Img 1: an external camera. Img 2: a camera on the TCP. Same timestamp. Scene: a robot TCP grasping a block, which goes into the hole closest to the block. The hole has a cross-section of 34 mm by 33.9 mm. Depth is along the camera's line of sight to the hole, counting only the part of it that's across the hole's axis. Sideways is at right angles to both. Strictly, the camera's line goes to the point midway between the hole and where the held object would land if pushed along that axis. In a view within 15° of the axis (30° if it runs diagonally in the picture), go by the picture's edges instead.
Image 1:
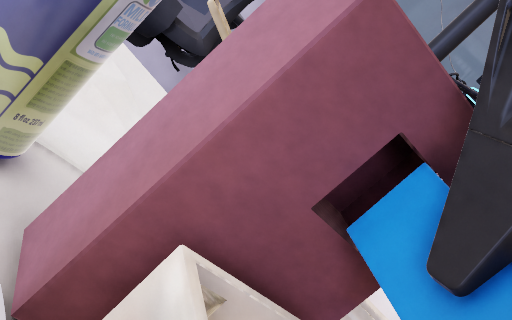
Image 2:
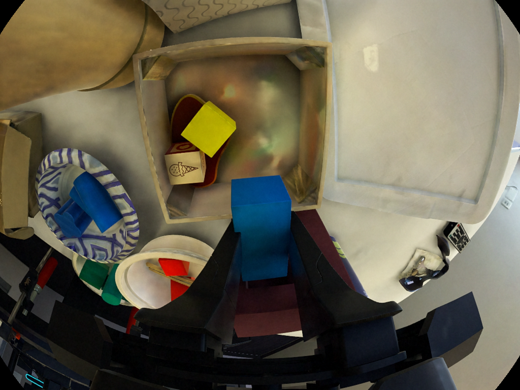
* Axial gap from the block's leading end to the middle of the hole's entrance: 8.2 mm
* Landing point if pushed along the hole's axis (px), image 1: (398, 205)
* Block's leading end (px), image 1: (410, 221)
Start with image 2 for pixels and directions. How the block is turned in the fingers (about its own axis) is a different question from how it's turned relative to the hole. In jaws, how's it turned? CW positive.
-6°
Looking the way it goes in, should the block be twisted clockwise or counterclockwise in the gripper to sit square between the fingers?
It should be twisted clockwise in the gripper.
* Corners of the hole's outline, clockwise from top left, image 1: (310, 208), (401, 131), (457, 196), (372, 264)
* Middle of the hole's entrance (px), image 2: (268, 267)
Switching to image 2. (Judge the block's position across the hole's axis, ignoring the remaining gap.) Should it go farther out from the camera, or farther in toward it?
Farther out from the camera, 2.3 mm.
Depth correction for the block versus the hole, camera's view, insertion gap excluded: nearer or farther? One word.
farther
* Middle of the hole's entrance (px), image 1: (386, 202)
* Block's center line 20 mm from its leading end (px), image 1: (445, 265)
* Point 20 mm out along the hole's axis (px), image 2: (267, 248)
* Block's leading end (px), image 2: (262, 263)
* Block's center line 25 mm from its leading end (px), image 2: (260, 236)
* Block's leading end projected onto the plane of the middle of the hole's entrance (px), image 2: (262, 270)
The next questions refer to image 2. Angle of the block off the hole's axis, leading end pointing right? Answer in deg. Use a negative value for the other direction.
0
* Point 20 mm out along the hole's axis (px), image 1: (416, 243)
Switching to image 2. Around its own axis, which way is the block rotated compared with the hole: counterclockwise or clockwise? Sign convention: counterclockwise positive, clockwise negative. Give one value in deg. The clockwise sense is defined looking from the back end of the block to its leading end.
1
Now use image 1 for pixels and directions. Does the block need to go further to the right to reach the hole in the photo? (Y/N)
N
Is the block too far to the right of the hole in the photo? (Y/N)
Y
